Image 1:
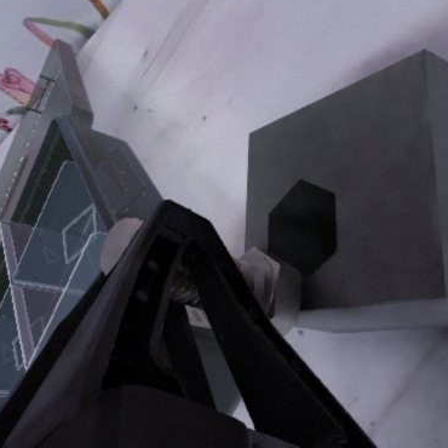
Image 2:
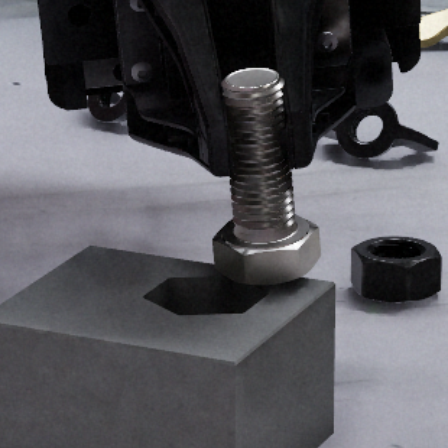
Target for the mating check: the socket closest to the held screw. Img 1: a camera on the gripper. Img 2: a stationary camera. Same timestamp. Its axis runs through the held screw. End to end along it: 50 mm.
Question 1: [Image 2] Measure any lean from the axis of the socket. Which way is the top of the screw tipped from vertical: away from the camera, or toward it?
toward

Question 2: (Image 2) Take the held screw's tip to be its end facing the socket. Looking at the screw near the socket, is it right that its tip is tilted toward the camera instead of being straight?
No

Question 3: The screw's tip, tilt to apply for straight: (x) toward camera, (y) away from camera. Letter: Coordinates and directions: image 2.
x

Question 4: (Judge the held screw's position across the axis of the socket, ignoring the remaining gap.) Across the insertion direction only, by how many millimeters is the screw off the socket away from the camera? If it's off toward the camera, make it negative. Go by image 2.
+14 mm

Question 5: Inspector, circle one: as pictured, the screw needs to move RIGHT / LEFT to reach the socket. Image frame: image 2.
Left

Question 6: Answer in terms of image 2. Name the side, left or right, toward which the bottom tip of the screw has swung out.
right

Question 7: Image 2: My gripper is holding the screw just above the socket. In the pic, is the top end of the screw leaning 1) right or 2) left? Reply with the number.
2
